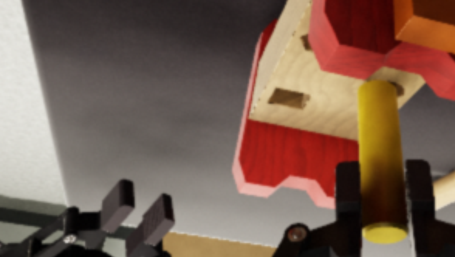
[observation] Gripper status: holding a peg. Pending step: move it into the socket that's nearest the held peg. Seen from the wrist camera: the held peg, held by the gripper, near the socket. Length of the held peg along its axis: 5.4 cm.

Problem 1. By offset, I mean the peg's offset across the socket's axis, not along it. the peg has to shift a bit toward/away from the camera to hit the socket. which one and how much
away, 3.9 mm
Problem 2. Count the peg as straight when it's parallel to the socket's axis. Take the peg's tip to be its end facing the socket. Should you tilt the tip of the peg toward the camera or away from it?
toward
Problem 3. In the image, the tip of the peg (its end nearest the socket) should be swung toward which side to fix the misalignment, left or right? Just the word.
right
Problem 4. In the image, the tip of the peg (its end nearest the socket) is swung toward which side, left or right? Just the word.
left
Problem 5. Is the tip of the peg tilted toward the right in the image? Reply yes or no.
no
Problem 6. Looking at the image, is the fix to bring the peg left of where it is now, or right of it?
The fix is to bring it right.
